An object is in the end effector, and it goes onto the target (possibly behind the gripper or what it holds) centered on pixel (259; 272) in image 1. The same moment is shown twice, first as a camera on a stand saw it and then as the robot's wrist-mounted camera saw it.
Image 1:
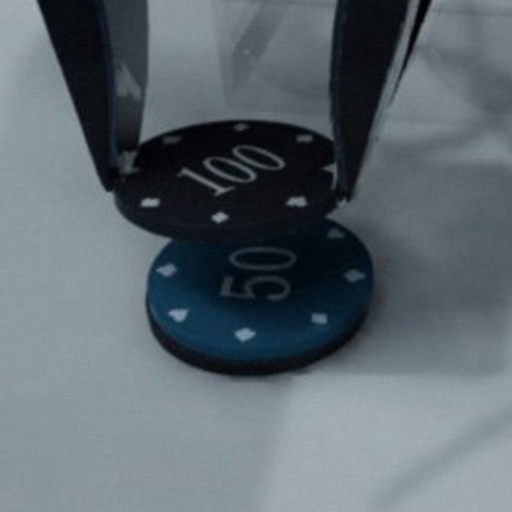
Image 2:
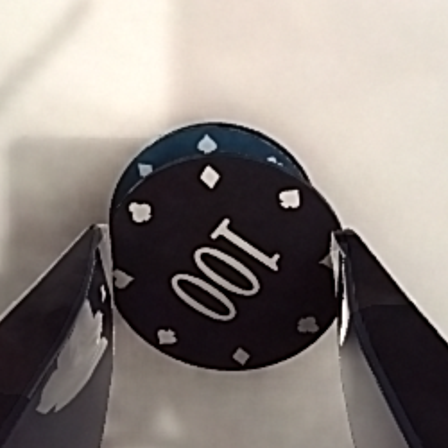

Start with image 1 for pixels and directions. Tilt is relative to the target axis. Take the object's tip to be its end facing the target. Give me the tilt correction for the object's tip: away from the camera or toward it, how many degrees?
Away from the camera, 6°

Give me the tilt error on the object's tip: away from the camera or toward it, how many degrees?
Toward the camera, 6°

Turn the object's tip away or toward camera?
away

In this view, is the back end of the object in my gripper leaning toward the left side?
No

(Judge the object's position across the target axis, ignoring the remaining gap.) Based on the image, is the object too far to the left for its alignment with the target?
Yes

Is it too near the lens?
No
